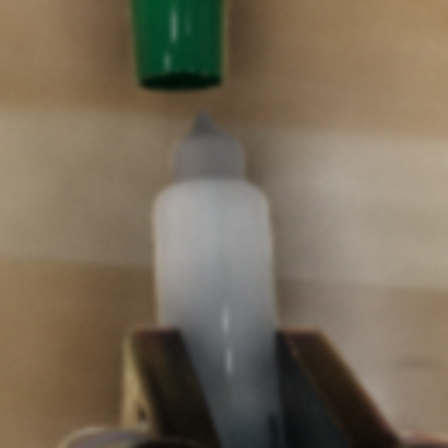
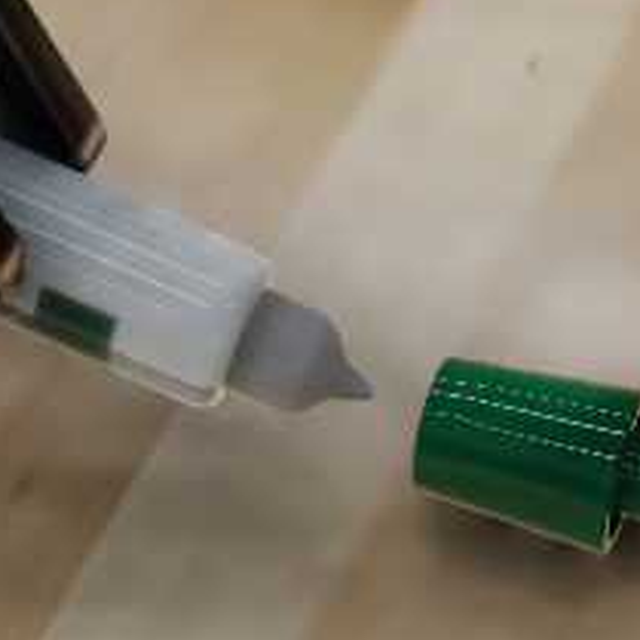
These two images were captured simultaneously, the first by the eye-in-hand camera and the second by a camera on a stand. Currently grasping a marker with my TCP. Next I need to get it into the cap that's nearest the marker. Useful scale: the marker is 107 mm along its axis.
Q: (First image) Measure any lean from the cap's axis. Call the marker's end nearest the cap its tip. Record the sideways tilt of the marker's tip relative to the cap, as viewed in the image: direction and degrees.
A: Left, 2°
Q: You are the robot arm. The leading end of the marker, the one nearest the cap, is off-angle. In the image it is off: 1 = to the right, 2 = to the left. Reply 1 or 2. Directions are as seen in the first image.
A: 2
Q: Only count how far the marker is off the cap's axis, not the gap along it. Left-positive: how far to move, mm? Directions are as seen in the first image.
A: 3.7 mm
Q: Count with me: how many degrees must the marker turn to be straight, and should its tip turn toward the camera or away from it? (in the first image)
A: 14 degrees, toward the camera.
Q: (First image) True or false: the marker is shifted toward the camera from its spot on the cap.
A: True
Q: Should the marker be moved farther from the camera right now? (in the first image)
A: Yes
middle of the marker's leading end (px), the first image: (203, 110)
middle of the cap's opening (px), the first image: (179, 82)
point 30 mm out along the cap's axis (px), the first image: (183, 261)
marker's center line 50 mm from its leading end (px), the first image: (224, 423)
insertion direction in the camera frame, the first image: [0.01, -0.98, 0.21]
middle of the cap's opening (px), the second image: (433, 422)
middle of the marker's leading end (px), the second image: (373, 395)
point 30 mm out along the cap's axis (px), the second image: (177, 354)
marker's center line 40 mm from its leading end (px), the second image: (30, 242)
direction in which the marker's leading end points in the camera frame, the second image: [0.91, 0.41, -0.01]
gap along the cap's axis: 0.58 cm
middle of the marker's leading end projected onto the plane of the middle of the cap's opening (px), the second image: (425, 409)
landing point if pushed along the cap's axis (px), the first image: (202, 75)
